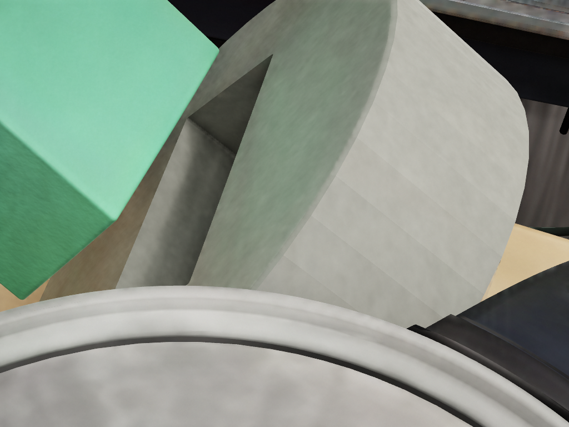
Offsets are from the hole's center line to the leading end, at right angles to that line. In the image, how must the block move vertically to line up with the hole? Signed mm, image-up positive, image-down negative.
+4 mm
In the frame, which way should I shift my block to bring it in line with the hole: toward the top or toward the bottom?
top
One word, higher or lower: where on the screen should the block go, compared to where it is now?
higher
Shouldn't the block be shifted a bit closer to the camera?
Yes
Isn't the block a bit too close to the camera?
No
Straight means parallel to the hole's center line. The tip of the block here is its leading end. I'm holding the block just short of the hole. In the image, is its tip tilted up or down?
Down
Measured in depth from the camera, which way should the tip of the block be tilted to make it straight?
Away from the camera
